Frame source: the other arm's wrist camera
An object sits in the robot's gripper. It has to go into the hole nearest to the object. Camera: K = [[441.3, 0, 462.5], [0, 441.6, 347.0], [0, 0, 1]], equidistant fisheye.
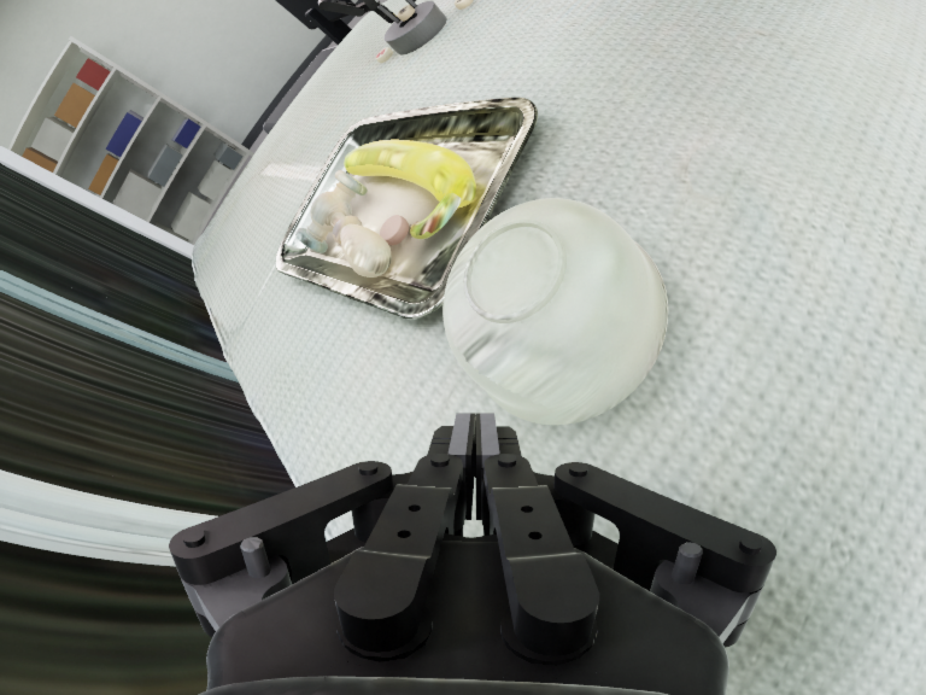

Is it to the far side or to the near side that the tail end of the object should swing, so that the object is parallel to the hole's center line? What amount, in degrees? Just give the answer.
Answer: far side, 2°

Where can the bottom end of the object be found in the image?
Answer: [408, 15]

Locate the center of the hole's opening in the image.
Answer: [408, 20]

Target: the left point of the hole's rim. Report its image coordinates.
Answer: [399, 27]

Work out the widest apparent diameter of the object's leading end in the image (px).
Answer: 18 px

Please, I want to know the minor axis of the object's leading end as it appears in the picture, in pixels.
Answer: 5 px

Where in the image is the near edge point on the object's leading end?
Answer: [410, 17]

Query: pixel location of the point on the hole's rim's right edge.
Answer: [417, 13]

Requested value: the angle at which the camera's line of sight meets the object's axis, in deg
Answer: 71°

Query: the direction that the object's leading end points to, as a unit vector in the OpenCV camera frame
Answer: [0.61, 0.24, 0.76]

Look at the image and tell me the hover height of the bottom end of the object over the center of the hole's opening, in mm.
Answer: 4.1 mm

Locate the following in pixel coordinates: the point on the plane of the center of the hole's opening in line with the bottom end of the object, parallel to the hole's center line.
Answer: [410, 17]

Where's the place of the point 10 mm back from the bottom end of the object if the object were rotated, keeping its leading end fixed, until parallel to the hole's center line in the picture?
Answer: [403, 10]

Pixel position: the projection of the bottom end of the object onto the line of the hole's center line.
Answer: [406, 18]
